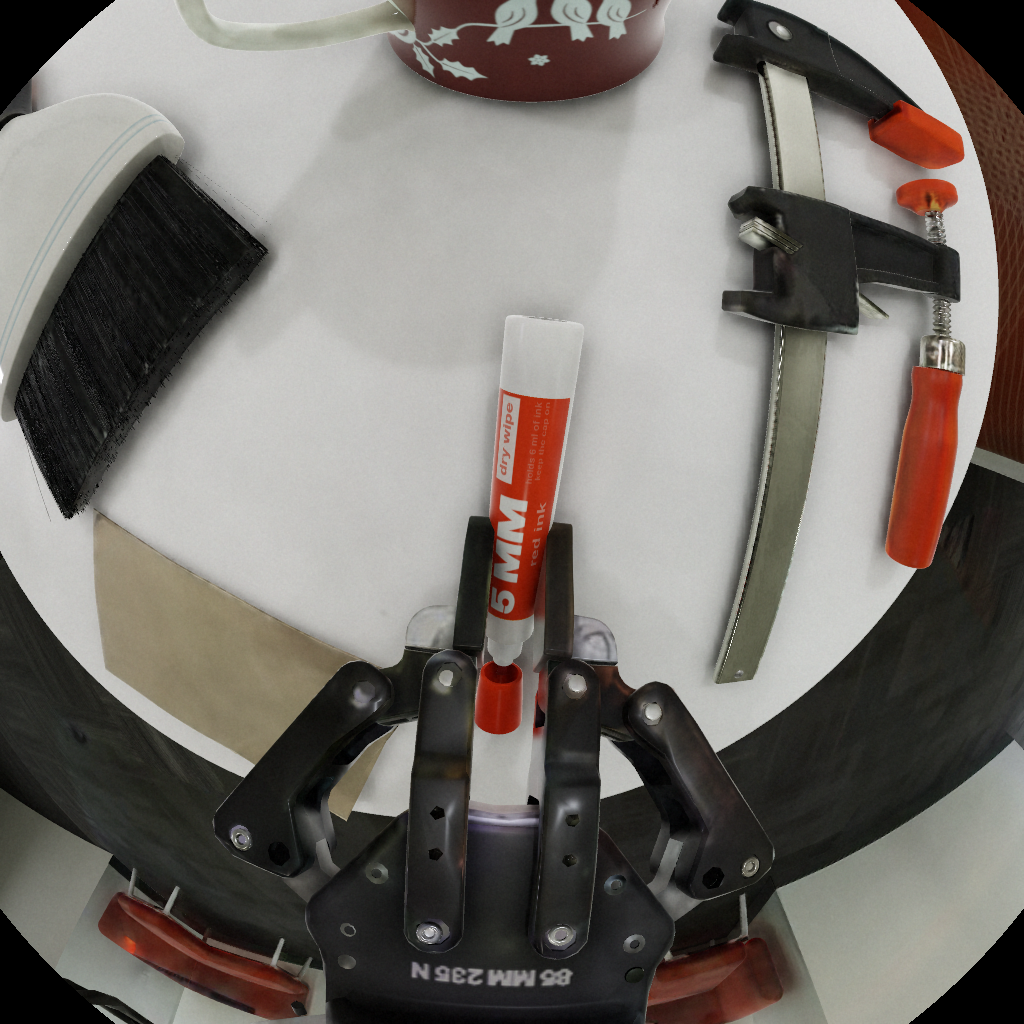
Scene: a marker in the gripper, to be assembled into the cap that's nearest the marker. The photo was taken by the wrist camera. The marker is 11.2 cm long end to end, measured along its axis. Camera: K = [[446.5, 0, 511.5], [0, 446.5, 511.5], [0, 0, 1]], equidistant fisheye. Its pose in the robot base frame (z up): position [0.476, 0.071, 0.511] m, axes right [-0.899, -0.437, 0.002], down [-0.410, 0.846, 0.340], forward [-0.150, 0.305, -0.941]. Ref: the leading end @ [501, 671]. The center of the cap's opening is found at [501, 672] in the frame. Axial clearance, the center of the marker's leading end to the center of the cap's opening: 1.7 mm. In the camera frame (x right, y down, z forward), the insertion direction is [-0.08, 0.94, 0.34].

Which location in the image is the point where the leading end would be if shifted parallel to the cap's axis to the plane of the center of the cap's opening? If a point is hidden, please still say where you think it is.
[501, 675]
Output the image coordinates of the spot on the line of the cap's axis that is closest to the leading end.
[501, 668]
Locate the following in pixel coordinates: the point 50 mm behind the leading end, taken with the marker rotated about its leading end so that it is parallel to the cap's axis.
[512, 539]
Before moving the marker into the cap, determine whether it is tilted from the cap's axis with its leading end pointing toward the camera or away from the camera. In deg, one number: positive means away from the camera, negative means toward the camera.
+8
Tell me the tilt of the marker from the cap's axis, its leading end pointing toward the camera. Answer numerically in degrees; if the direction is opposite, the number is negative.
-8
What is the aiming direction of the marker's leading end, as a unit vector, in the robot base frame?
[-0.34, 0.93, -0.13]
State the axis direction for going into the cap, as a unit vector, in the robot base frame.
[-0.37, 0.93, 0.00]
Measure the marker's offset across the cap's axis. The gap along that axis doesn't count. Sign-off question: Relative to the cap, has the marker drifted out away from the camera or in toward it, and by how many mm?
In toward the camera, 1.7 mm
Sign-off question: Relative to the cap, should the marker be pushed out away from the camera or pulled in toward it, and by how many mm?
Out away from the camera, 1.7 mm
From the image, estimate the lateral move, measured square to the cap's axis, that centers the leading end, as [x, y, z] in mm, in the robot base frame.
[0.0, 0.0, -1.7]
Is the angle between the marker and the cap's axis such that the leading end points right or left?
left
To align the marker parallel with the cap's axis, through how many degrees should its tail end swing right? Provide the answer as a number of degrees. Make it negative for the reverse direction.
-2
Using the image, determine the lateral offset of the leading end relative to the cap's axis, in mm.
1.7 mm
